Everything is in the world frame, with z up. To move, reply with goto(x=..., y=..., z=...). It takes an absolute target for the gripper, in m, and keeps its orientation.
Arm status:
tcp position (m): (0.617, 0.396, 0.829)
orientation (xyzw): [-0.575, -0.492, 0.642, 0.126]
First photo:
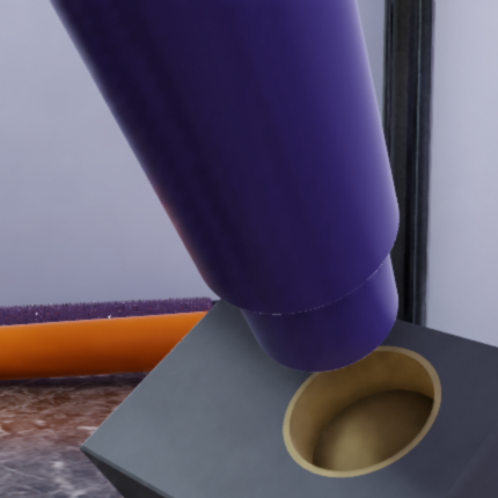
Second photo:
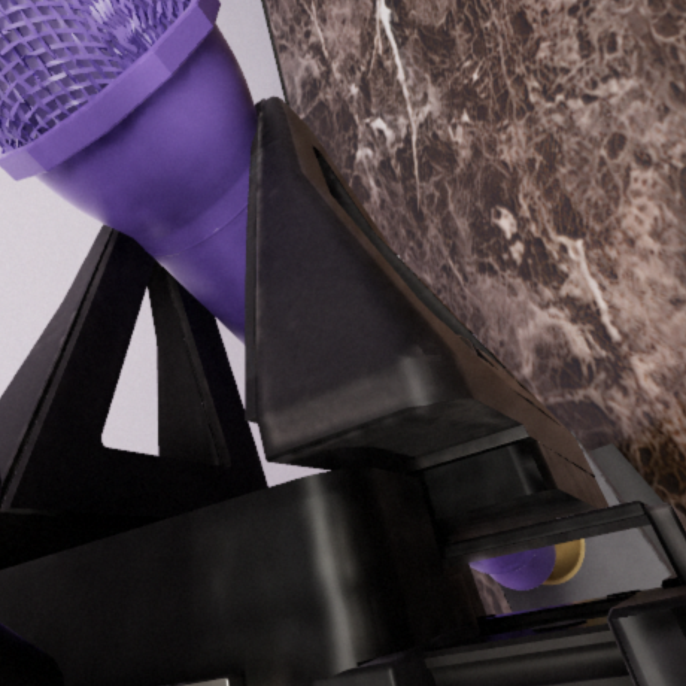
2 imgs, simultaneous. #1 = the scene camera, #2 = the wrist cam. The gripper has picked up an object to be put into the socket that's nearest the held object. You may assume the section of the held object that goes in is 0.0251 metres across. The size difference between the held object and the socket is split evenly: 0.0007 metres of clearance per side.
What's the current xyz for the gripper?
(0.617, 0.396, 0.829)
